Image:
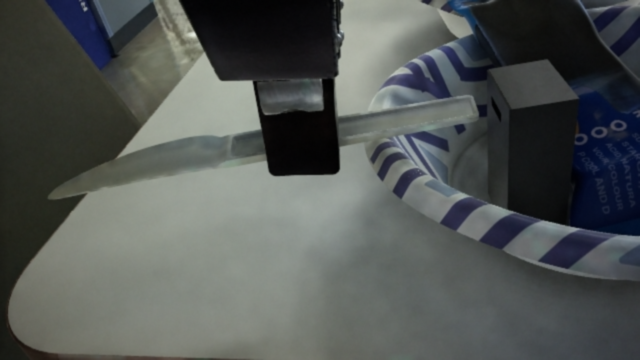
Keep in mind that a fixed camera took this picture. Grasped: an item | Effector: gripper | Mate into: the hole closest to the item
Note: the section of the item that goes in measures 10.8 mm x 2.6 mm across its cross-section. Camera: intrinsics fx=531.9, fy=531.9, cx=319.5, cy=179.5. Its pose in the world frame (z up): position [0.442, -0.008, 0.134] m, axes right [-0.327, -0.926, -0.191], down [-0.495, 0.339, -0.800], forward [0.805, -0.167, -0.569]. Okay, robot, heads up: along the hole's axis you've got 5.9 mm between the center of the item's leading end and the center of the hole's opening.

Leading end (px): (476, 107)
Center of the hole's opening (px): (496, 109)
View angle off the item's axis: 81°
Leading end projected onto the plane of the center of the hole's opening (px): (496, 104)
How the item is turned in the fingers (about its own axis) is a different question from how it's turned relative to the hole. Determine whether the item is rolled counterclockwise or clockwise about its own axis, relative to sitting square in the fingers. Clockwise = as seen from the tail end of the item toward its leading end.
Clockwise
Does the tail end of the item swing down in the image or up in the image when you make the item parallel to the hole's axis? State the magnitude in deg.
Up, 1°
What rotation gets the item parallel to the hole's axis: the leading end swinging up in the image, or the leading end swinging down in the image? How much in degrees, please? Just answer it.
Down, 1°
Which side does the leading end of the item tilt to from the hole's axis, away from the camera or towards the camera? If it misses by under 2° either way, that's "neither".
neither
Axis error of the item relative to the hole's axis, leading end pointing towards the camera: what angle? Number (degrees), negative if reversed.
1
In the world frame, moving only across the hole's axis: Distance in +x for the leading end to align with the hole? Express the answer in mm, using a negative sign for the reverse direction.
-0.1
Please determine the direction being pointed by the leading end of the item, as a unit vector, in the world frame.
[-0.35, -0.94, 0.03]
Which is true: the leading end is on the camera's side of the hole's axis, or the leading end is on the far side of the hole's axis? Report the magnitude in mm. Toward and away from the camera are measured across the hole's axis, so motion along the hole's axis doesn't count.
Camera's side, 0.7 mm
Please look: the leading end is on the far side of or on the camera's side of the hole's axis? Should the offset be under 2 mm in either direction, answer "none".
none
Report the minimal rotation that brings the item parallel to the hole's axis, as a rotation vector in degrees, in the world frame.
[2, -1, 1]
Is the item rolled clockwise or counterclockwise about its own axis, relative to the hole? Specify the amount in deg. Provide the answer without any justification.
Clockwise, 12°
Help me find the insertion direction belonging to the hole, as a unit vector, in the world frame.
[-0.34, -0.94, 0.00]
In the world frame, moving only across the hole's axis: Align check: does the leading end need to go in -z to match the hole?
Yes
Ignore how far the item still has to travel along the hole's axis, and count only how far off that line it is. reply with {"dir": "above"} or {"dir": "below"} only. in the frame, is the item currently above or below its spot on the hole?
{"dir": "above"}
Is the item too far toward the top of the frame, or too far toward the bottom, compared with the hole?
Too far toward the top
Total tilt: 2°
